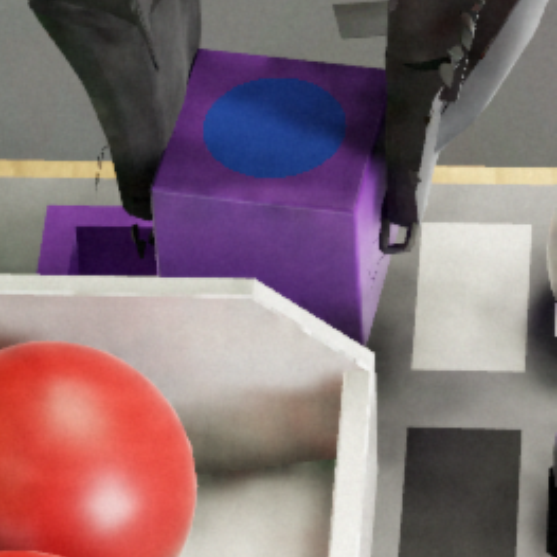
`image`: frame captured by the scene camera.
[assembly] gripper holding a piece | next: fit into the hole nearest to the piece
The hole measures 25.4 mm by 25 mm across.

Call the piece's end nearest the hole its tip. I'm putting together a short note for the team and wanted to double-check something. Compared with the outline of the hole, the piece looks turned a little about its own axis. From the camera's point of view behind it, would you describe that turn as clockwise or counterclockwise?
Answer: Clockwise
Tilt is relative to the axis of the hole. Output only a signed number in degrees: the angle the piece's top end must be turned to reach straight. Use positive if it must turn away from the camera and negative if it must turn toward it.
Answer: 5
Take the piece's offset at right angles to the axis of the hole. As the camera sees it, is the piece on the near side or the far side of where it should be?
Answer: the near side
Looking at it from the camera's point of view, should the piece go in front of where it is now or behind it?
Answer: behind
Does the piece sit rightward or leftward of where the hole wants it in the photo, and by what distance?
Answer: Rightward, 12 mm
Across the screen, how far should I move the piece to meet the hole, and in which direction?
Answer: 12 mm to the left
